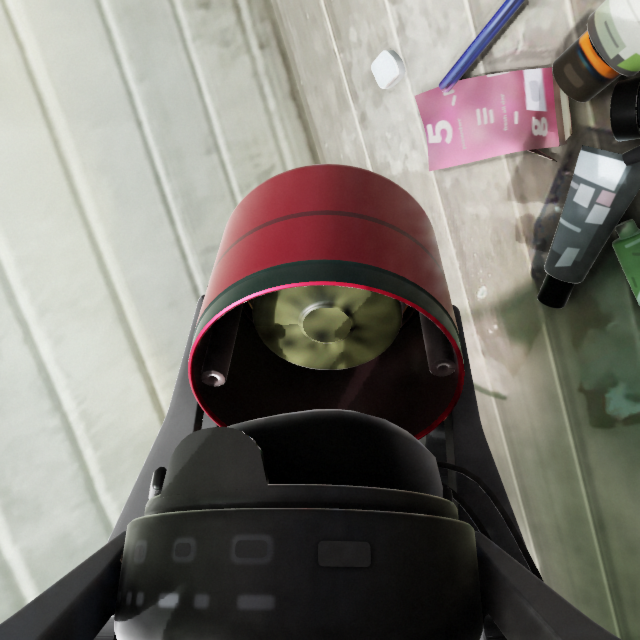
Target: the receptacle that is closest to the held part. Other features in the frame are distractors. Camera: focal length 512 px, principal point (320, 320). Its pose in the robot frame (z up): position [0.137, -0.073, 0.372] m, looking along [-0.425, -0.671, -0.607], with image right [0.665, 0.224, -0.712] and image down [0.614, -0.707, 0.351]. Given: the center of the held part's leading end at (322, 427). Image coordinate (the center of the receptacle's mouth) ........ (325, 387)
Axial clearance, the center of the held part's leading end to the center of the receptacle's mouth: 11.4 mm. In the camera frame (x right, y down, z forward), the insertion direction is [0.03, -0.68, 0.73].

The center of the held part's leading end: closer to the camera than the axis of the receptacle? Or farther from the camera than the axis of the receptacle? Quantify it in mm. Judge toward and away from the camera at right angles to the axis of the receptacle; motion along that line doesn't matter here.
closer, 0.3 mm
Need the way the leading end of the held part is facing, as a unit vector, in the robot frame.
[-0.73, 0.33, -0.60]
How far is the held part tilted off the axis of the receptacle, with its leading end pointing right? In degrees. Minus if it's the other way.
-1.3
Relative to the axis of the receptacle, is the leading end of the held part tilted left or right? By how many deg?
left, 1.3 degrees
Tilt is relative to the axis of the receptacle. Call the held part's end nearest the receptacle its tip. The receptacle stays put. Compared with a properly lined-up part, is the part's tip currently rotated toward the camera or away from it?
The tip is rotated 19.7° toward the camera.
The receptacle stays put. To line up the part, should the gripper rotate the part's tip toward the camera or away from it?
Rotate the tip 19.7° away from the camera.
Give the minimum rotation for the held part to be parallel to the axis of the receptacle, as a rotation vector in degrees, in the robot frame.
[-13, -5, 14]
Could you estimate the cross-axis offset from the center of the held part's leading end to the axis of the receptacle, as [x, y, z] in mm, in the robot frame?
[0.4, -0.2, -0.4]
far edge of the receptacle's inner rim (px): (322, 459)
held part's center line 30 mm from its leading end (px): (321, 578)
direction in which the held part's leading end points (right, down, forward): [0.01, -0.89, 0.46]
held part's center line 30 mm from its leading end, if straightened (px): (317, 567)
